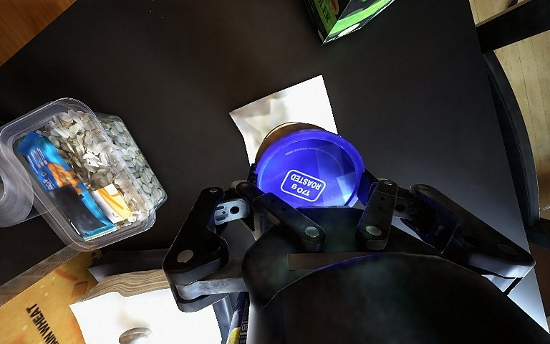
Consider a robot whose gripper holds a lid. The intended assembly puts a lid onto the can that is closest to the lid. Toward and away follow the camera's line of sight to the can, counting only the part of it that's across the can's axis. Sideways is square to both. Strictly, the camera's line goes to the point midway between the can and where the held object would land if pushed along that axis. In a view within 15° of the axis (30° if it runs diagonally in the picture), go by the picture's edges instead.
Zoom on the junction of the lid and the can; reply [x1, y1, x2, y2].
[210, 60, 420, 270]
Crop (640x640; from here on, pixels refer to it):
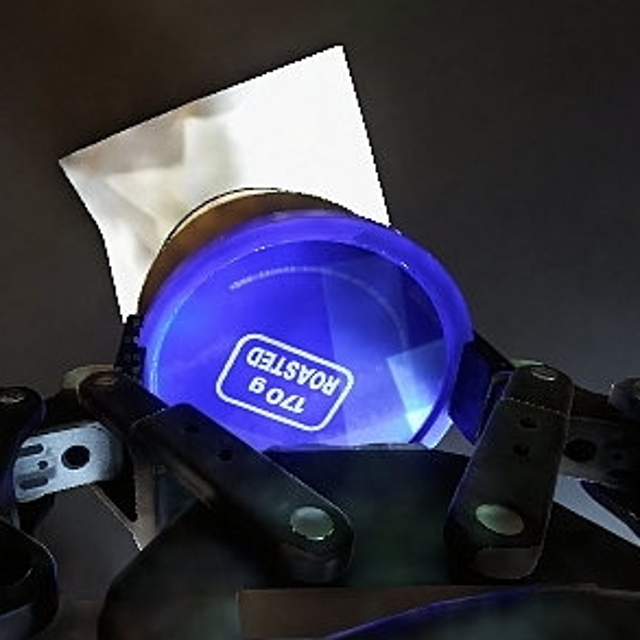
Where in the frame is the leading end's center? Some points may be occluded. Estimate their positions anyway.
[297, 370]
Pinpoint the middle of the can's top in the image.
[273, 335]
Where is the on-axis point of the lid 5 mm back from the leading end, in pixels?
[300, 379]
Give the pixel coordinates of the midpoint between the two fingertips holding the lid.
[281, 327]
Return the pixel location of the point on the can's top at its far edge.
[324, 451]
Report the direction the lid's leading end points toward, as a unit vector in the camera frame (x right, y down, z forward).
[-0.02, -0.45, 0.89]
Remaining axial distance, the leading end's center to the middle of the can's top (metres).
0.0172 m
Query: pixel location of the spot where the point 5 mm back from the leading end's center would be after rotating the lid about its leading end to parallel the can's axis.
[300, 376]
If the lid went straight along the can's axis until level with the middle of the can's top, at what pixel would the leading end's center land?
[288, 351]
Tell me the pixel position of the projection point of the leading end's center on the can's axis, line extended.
[280, 351]
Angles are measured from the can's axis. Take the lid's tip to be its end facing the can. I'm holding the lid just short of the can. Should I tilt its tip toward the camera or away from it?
Away from the camera.
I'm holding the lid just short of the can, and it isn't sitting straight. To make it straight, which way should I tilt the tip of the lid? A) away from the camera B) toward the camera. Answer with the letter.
A
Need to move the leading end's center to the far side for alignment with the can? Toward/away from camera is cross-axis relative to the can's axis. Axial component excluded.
No
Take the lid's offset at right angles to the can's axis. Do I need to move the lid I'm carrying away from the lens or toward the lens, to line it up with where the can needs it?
I need to move it toward the lens.
